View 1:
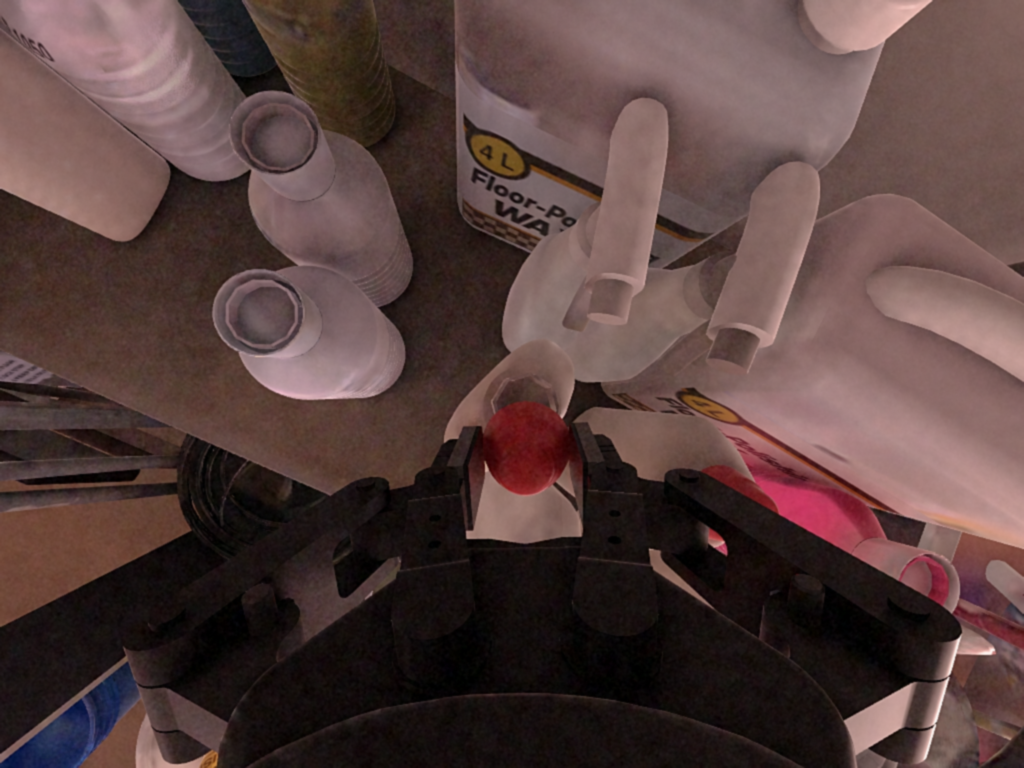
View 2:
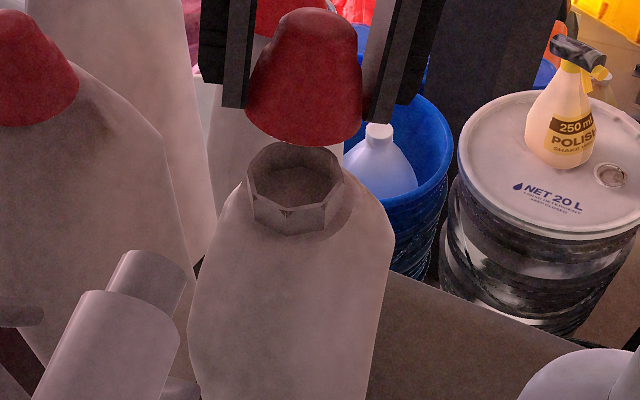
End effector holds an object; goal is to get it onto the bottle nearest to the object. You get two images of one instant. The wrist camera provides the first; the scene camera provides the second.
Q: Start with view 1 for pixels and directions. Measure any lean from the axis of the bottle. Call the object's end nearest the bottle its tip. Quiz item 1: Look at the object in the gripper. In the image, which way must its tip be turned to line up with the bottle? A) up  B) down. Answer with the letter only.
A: B
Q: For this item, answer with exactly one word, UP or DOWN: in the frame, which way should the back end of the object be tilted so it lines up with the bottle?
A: UP
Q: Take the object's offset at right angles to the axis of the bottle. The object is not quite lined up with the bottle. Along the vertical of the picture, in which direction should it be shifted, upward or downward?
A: Upward
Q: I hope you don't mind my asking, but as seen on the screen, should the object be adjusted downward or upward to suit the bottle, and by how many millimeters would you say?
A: Upward, 15.0 mm
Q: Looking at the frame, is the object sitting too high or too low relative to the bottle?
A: Too low
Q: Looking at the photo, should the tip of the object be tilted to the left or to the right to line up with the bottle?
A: To the left.
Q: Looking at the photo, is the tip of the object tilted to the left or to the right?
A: To the right.
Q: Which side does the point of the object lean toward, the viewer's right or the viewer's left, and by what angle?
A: The viewer's right, 9.5°
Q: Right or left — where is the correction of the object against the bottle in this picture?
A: Right
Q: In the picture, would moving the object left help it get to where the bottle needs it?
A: No
